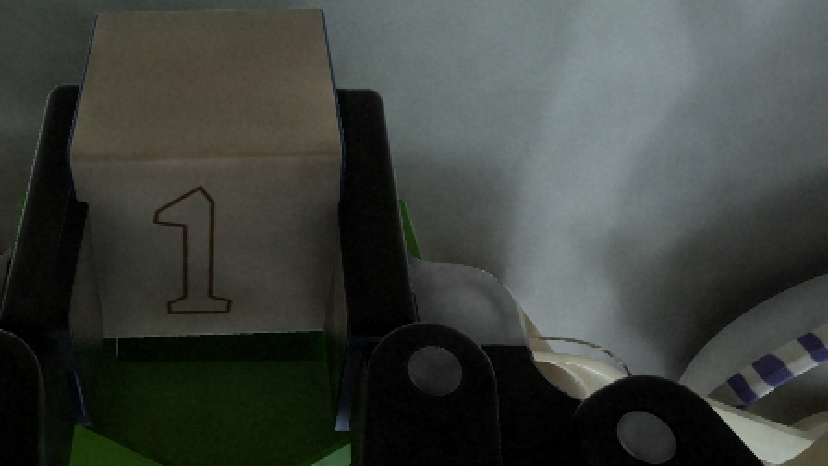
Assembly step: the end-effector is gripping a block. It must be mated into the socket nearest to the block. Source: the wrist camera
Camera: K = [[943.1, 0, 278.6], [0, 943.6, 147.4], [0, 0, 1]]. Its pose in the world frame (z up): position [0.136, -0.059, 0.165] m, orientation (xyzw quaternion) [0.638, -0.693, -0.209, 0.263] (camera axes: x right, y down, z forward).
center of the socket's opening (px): (226, 276)
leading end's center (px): (218, 252)
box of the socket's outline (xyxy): [115, 203, 346, 362]
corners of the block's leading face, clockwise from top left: (118, 183), (318, 178), (336, 333), (97, 341)
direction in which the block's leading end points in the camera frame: [0.00, 0.78, 0.63]
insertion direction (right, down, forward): [-0.12, 0.78, 0.61]
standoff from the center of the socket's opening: 9.6 mm
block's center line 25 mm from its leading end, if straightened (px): (235, 105)
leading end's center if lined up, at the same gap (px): (232, 229)
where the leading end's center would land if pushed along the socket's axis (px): (212, 299)
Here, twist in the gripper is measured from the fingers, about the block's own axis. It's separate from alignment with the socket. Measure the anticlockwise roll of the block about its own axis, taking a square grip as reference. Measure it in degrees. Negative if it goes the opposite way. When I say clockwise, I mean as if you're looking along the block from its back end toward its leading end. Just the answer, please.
0
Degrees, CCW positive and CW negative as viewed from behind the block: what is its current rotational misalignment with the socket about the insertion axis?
-3°
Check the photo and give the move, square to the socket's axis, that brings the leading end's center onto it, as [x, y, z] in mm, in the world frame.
[-0.4, -2.2, -4.5]
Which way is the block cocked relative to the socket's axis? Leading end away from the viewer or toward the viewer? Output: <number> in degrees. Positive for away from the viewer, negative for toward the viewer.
1
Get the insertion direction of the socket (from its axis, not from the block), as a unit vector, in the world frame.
[-0.99, 0.17, 0.00]
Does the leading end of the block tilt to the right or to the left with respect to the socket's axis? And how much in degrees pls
right, 7 degrees
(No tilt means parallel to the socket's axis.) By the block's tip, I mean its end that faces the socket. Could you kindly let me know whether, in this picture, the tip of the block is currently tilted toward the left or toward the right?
The tip is tilted toward the right.
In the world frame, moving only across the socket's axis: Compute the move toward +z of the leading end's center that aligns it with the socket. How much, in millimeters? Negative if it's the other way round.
-4.5
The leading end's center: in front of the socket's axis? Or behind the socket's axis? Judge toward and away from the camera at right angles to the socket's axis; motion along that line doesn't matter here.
in front
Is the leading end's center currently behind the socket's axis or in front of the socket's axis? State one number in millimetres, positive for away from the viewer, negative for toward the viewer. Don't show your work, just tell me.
-4.8
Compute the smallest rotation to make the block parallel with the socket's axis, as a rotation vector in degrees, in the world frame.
[0, 0, -7]
